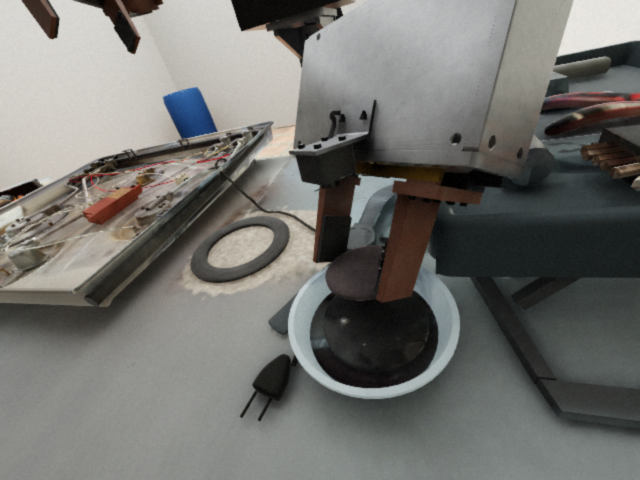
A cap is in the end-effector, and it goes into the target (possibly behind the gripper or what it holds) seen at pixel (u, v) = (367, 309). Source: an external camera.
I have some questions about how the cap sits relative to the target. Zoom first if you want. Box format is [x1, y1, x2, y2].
[210, 130, 530, 450]
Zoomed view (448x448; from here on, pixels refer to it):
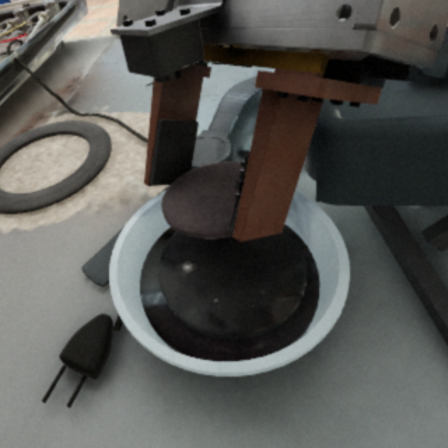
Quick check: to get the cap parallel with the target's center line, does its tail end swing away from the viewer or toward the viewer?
Toward
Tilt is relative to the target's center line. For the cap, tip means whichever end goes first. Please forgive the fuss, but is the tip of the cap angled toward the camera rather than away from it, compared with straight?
Yes
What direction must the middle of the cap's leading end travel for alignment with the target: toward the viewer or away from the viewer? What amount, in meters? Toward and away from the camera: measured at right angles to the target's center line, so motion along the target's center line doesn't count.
Toward, 0.0203 m
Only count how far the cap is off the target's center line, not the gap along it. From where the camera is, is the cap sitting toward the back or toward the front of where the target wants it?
back
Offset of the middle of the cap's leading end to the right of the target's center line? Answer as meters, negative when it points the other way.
+0.0031
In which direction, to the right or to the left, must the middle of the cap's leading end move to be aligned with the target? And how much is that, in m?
Left, 0.0031 m
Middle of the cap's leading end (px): (218, 199)
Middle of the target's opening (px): (220, 250)
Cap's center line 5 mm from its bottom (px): (216, 191)
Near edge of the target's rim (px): (237, 361)
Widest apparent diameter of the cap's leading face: 117 px
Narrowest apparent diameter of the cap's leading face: 71 px
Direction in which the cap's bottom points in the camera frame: [0.26, 0.84, 0.47]
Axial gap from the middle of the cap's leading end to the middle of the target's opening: 0.0143 m
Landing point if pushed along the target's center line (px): (221, 219)
